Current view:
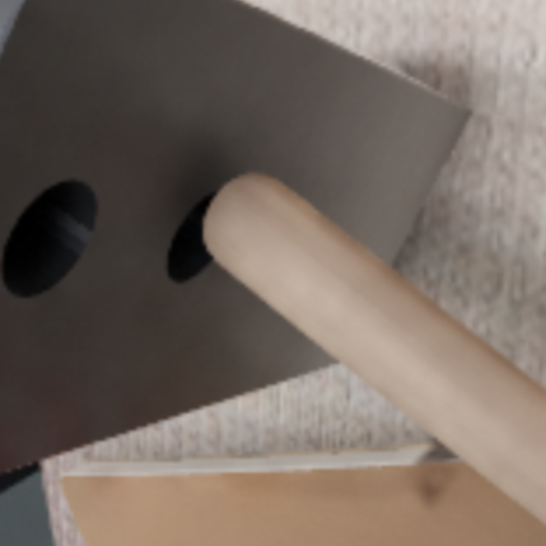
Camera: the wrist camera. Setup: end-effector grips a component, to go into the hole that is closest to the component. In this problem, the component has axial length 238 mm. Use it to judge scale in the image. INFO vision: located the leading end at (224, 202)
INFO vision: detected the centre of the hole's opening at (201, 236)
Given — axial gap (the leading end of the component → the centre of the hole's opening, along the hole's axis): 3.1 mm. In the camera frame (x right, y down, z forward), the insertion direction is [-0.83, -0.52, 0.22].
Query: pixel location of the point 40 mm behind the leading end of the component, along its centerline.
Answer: (438, 365)
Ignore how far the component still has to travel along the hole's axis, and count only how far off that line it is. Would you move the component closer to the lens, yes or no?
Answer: No
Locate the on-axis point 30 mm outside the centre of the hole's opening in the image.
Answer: (357, 337)
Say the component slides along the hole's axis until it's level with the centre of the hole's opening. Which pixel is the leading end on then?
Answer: (208, 192)
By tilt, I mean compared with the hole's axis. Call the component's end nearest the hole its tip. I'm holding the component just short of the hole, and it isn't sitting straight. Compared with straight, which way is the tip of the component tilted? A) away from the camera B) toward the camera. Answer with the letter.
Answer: B
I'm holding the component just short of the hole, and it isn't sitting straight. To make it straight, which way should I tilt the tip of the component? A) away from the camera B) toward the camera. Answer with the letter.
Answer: A
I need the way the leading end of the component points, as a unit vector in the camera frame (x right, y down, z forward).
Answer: [-0.79, -0.60, 0.14]
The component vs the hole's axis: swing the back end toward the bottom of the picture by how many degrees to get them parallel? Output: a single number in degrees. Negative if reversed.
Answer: -5.0
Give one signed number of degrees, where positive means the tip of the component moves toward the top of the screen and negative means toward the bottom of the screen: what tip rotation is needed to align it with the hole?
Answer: -5.0
